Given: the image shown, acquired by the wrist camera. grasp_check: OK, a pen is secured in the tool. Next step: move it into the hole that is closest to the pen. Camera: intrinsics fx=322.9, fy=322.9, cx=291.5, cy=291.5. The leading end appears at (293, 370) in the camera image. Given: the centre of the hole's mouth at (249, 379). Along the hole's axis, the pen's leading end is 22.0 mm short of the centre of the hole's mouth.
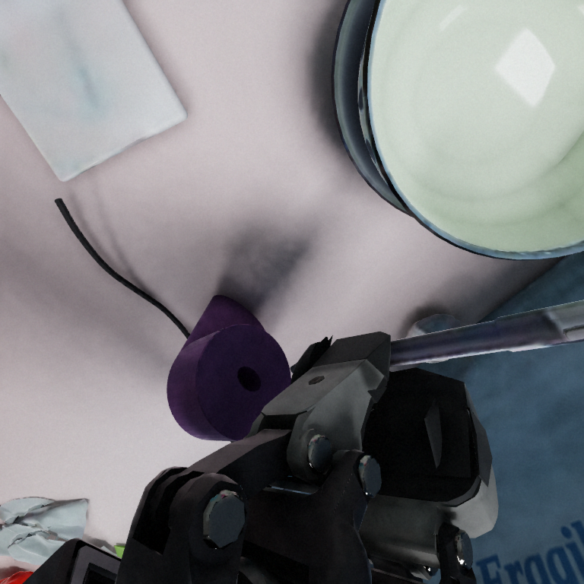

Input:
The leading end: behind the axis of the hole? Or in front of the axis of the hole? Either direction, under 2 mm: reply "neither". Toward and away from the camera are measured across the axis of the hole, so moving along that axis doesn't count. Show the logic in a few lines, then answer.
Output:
Leading end at (293, 370), hole at (249, 379)
Gap along the axis ≈ 22.0 mm
Pushed straight in, it lands at (264, 376)
Its miss has a component of 15.3 px away from the viewer
Scale that way ≈ 1.66 px/mm
Offset = 15.3 / 1.66 = 9.2 mm
So: behind

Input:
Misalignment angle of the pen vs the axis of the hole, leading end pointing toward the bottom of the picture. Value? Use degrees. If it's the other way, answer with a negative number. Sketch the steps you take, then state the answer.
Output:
Leading end at (293, 370)
50 mm back along its center line: (392, 353)
If it were straight, that would be at (388, 351)
The difference has a component of 2.8 px toward the bottom of the picture
At about 2.94 px/mm, that's 2.8 / 2.94 = 1.0 mm
Its back end leans asin(1.0 / 50) = 1° that way, so its leading end points toward the top of the picture
So: -1

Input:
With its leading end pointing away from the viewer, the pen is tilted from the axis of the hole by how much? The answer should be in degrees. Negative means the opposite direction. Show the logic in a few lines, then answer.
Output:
If it were straight, the pen would be seen about 42° from end-on
It's seen about 45° from end-on
Its back end leans 45 - 42 = 3° away from the viewer, so its leading end points toward the viewer
So: -3

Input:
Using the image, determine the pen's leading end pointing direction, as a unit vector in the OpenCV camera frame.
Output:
[-0.70, 0.28, 0.66]

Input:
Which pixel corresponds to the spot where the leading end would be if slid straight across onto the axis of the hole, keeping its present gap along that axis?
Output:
(278, 373)
